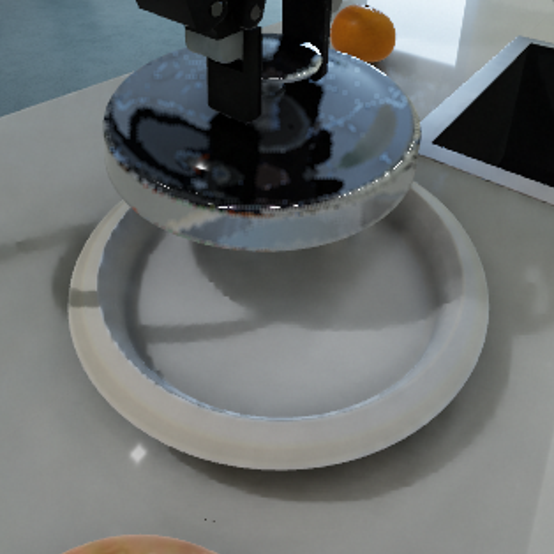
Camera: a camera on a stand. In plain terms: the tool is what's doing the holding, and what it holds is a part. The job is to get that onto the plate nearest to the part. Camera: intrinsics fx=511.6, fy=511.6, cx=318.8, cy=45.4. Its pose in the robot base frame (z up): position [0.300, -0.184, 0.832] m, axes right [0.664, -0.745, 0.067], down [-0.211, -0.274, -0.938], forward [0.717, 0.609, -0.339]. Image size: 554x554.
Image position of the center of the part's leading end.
(266, 135)
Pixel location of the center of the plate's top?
(288, 243)
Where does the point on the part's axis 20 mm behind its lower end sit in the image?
(268, 96)
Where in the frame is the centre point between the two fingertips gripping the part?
(272, 93)
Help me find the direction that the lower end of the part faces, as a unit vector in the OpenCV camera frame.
[-0.09, 0.90, 0.42]
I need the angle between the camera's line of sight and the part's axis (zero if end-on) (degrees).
55
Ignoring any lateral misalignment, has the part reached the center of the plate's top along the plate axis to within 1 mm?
No
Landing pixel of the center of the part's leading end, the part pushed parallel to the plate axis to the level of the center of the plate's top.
(264, 186)
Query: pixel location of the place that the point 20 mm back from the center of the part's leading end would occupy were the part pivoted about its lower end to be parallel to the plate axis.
(267, 94)
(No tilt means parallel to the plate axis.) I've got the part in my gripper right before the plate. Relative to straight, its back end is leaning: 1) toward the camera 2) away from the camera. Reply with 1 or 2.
1
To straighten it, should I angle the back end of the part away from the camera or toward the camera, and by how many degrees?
Away from the camera, 5 degrees
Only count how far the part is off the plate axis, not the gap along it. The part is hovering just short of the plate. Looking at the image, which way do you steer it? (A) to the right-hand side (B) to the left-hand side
A
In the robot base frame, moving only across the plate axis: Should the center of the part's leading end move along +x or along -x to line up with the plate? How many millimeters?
18 mm -x
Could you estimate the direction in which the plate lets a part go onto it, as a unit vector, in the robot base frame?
[0.00, 0.00, -1.00]
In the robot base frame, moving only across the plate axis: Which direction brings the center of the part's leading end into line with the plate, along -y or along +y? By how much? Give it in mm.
33 mm -y
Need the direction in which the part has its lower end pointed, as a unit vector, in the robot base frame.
[0.05, 0.08, -1.00]
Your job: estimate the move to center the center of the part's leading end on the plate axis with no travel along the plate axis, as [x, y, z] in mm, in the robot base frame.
[-18.0, -33.2, 0.0]
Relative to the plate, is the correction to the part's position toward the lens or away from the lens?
Toward the lens
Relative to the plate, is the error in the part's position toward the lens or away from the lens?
Away from the lens
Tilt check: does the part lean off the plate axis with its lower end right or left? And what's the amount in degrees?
1° left
